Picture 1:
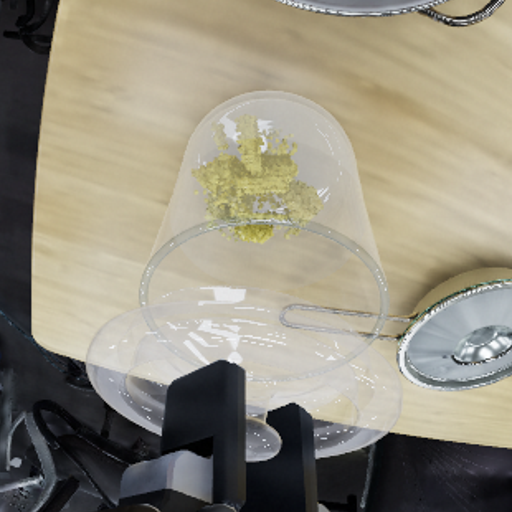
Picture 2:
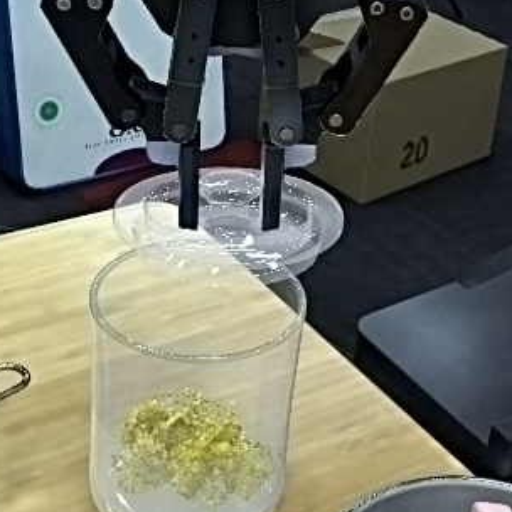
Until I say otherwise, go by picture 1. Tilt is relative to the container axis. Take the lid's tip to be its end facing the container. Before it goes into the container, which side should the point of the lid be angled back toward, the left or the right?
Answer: It should be angled back toward the left.
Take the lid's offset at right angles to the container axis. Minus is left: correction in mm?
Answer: 4 mm
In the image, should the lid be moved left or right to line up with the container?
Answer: Right
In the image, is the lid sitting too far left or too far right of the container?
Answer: Left
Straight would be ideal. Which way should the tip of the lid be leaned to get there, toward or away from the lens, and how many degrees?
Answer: Away from the lens, 6°
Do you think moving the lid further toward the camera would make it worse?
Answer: Yes
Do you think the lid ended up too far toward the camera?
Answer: Yes
